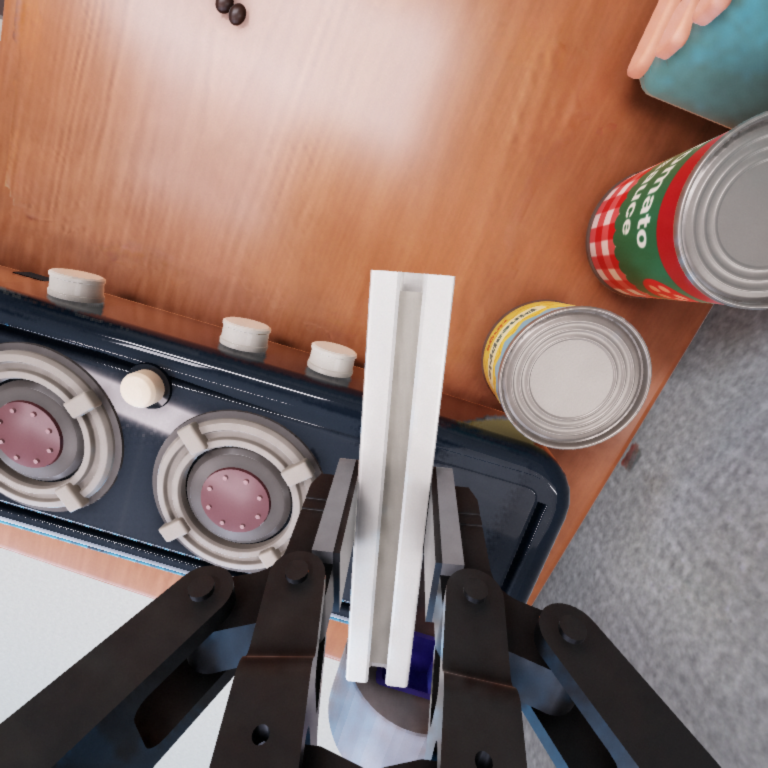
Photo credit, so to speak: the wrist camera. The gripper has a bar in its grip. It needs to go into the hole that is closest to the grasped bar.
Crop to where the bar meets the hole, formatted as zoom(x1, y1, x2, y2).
zoom(170, 408, 530, 768)
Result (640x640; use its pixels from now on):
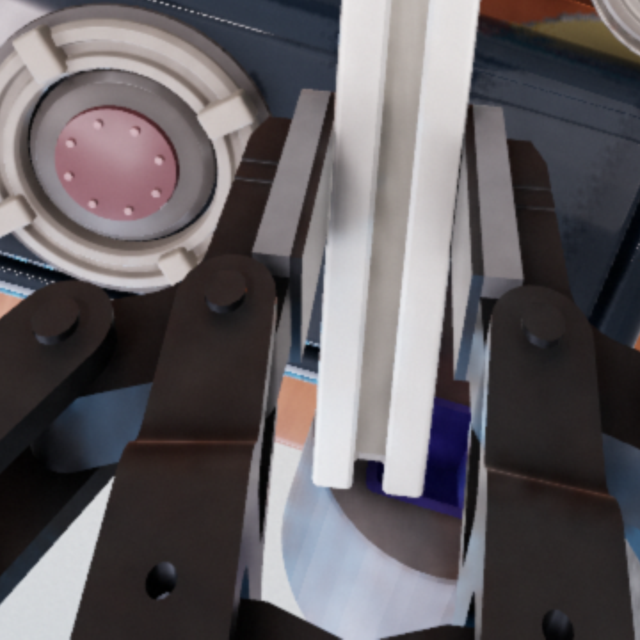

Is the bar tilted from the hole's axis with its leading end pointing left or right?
Right

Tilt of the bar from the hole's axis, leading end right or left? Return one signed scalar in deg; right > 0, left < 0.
+10.8

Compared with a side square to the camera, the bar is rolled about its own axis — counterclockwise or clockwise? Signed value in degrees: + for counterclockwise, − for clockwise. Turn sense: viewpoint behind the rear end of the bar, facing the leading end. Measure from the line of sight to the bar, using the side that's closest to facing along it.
+0.2

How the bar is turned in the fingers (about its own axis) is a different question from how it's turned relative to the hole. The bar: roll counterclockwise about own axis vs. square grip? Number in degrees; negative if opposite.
+0.1

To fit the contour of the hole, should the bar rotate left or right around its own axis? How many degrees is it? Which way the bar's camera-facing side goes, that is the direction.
Left, 1.3°

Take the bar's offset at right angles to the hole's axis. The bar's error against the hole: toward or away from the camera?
Toward

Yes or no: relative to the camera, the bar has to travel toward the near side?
No

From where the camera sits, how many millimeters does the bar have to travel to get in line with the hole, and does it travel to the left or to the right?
11.9 mm, to the right

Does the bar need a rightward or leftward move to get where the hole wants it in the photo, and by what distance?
Rightward, 11.9 mm

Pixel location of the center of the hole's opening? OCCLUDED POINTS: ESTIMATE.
(431, 447)

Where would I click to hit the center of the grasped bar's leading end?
(371, 440)

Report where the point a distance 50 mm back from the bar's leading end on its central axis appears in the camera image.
(390, 227)

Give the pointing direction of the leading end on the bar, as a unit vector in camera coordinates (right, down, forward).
[-0.07, 0.96, 0.27]

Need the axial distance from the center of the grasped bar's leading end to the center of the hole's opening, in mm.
4.8 mm

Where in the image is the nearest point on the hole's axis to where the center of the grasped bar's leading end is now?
(438, 430)

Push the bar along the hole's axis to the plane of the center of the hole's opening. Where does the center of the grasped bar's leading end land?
(364, 458)
